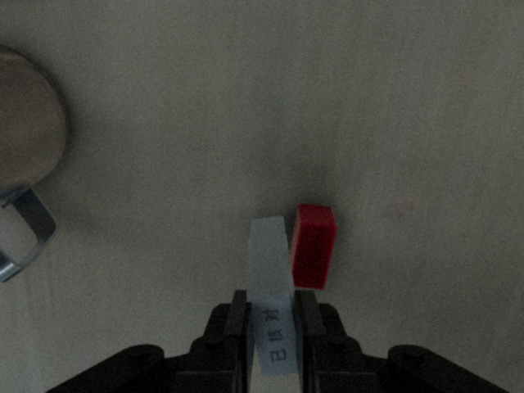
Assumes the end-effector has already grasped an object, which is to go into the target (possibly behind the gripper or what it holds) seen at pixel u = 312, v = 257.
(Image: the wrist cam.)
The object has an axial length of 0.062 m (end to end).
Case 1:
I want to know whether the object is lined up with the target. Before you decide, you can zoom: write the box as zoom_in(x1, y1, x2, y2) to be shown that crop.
zoom_in(130, 143, 380, 393)
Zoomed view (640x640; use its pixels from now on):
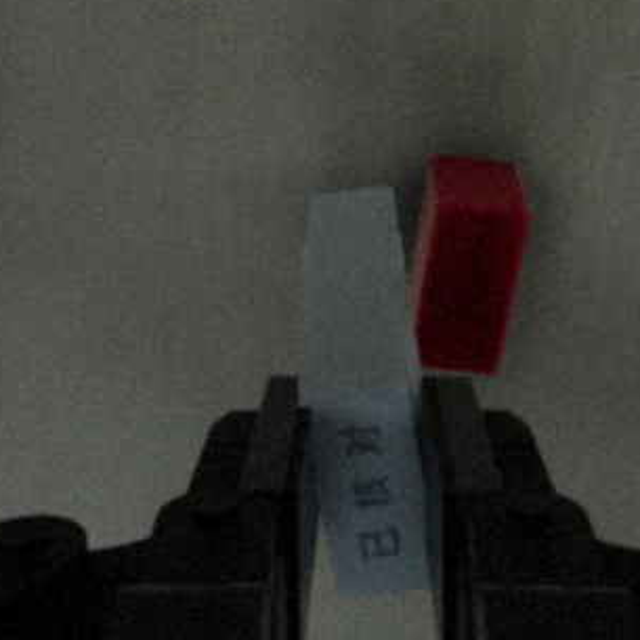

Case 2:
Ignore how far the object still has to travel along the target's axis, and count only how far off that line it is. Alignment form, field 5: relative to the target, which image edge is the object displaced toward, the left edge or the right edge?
Left edge

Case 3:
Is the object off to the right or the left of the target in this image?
The left

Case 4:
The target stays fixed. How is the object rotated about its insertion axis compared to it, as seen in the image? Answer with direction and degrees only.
counterclockwise 16 degrees

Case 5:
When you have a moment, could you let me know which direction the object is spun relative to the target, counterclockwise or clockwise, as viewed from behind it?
Counterclockwise

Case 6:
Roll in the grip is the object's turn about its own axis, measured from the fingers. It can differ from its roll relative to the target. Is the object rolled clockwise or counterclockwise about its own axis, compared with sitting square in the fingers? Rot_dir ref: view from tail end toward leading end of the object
Counterclockwise

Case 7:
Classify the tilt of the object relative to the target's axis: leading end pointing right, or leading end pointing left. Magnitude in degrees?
1° left

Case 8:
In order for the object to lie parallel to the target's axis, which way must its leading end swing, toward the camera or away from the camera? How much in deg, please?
2° toward

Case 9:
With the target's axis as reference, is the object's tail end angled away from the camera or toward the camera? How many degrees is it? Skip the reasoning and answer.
2° toward

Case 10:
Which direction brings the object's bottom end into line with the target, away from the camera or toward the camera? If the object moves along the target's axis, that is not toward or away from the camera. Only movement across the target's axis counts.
Away

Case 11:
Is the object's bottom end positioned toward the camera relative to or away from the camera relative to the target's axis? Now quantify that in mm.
7.6 mm toward

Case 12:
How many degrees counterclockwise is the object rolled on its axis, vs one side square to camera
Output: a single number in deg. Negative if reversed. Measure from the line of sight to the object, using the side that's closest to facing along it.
7
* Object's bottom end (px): [364, 274]
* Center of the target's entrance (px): [468, 292]
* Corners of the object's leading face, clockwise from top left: [309, 196], [391, 184], [416, 347], [339, 357]
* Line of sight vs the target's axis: 32°
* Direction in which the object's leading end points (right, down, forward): [0.01, -0.37, 0.93]
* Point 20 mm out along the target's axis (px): [478, 353]
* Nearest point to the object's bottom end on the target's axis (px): [469, 300]
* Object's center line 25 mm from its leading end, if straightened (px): [365, 352]
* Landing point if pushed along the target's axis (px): [364, 265]
